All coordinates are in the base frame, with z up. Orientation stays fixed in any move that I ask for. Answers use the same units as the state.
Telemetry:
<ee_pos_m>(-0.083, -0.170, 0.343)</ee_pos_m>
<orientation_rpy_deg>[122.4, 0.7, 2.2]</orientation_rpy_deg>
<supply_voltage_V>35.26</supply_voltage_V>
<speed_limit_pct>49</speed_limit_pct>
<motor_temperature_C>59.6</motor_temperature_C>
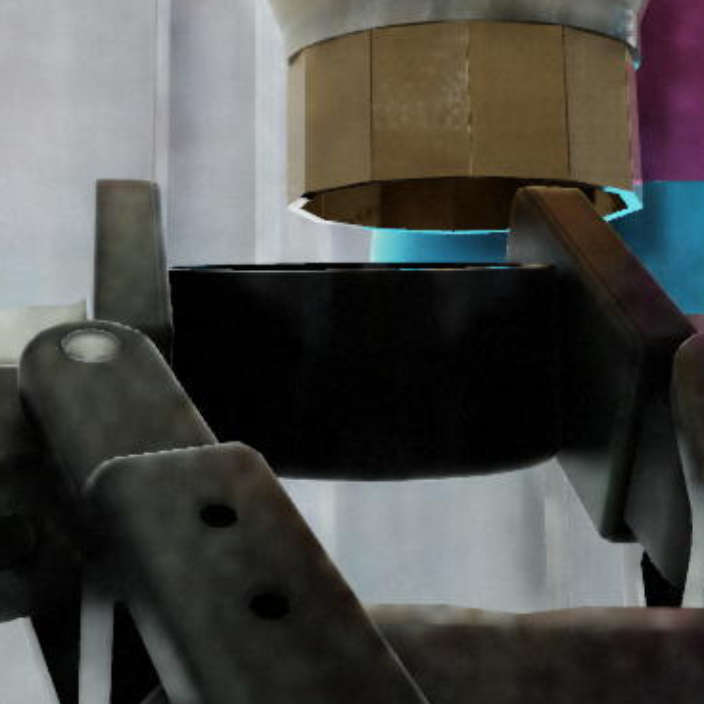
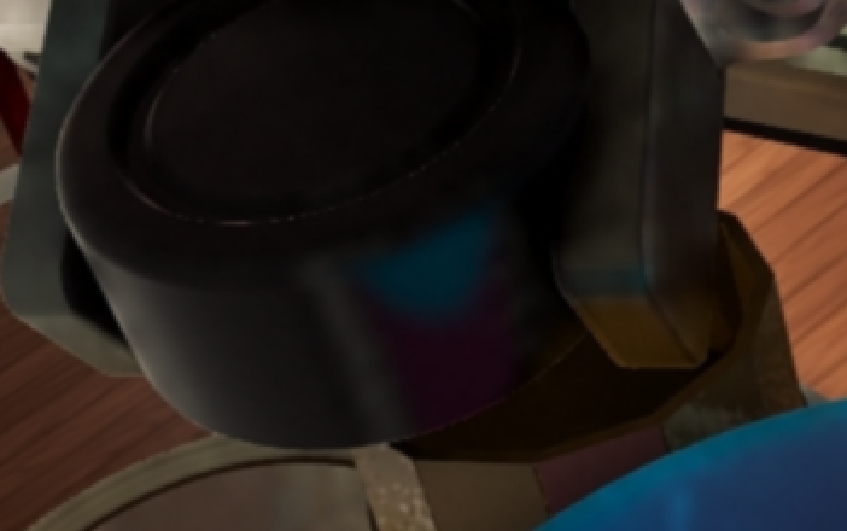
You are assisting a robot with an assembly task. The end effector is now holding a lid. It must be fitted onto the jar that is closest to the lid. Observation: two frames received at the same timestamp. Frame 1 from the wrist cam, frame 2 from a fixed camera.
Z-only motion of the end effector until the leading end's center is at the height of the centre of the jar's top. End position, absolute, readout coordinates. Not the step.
(-0.083, -0.170, 0.336)
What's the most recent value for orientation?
[122.4, 0.7, 2.2]
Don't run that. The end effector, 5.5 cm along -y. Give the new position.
(-0.083, -0.225, 0.343)
